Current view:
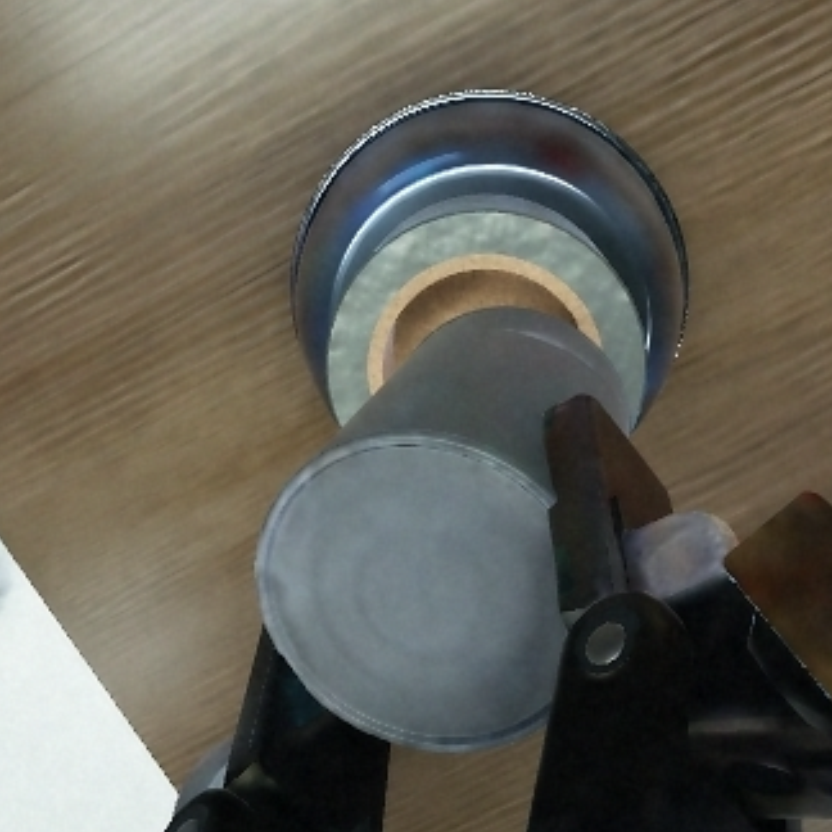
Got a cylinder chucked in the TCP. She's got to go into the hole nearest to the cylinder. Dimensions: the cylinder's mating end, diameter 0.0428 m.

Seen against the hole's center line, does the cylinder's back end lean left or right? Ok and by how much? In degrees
left, 11°

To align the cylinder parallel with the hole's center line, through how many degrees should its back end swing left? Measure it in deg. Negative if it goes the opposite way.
-11

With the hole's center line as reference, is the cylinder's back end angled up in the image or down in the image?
down
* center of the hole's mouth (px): (485, 371)
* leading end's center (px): (510, 421)
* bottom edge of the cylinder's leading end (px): (509, 530)
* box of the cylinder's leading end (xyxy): [395, 305, 631, 530]
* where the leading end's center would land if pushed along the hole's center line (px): (507, 370)
